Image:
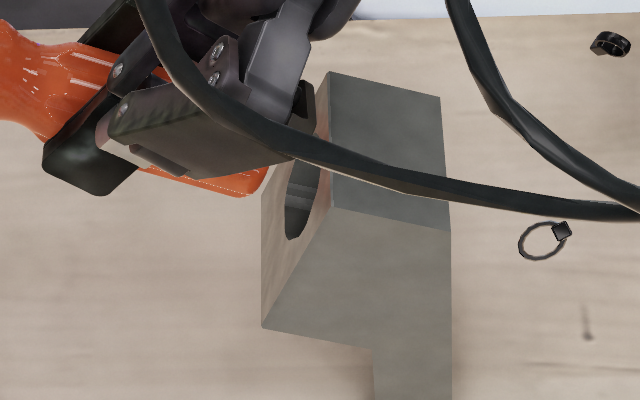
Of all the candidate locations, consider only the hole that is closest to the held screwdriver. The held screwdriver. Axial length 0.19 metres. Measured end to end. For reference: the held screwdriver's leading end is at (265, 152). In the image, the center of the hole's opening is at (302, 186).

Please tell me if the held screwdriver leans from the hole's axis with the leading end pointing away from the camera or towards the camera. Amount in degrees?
2 degrees towards
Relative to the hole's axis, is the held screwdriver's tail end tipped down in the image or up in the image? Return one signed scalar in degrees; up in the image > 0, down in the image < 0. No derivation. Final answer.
+4
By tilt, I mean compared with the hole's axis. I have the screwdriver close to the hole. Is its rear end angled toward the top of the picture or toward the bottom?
Top
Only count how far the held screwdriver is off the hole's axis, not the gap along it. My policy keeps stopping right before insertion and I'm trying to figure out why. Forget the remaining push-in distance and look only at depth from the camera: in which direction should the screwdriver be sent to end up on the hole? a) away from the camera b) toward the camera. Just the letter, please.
b
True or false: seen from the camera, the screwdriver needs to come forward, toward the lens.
True
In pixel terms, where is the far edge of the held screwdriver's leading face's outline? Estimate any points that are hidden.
(256, 151)
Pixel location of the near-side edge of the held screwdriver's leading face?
(275, 154)
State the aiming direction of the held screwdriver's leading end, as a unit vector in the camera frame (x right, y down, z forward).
[0.93, 0.27, 0.24]
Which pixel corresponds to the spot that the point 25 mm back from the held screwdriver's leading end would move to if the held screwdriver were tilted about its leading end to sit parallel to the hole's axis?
(181, 134)
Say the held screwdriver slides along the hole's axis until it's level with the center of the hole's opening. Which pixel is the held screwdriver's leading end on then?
(287, 157)
